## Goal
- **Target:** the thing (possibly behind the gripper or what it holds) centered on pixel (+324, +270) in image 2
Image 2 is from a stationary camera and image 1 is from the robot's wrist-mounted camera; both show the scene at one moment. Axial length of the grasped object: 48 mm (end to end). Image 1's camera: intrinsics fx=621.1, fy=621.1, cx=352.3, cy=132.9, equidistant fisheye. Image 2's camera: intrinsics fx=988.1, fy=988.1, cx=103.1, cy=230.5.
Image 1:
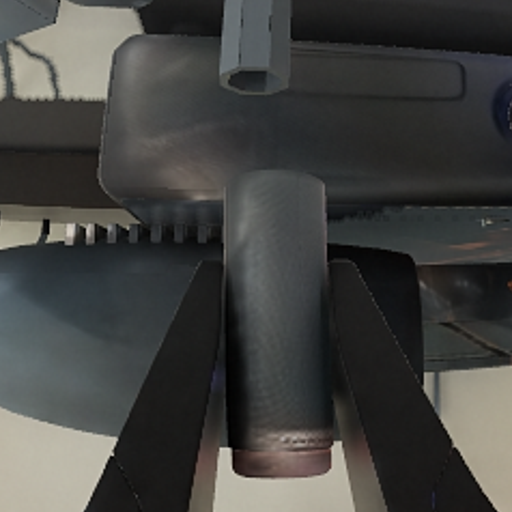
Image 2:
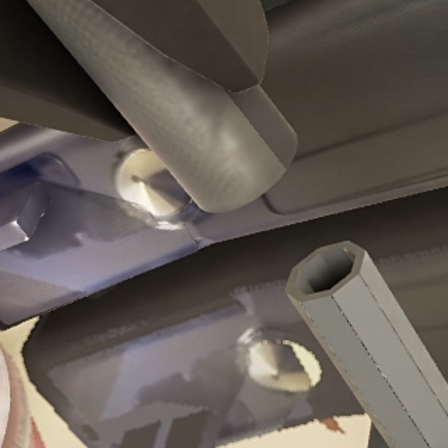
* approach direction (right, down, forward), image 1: [-0.02, -0.95, 0.32]
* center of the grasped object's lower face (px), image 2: (244,167)
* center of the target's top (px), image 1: (254,81)

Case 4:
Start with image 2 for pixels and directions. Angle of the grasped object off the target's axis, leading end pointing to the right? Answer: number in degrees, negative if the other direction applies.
5
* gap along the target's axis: 18.4 mm

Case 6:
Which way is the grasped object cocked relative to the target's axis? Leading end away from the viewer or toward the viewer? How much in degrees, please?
away, 6°

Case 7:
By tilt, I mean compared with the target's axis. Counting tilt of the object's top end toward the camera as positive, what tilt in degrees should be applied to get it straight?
-6°

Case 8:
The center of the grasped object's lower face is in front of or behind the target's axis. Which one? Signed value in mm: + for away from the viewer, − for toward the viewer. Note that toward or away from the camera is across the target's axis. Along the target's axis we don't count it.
5.0

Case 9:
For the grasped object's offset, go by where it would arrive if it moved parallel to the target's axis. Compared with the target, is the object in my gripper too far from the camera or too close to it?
It's too far from the camera.
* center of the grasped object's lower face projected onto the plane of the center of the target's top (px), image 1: (276,89)
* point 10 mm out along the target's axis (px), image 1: (252,135)
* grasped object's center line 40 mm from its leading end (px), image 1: (280,429)
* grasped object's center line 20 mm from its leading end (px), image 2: (163,65)
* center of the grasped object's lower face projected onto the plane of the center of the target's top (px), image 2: (305,261)
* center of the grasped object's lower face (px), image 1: (274,189)
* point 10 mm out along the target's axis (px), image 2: (291,219)
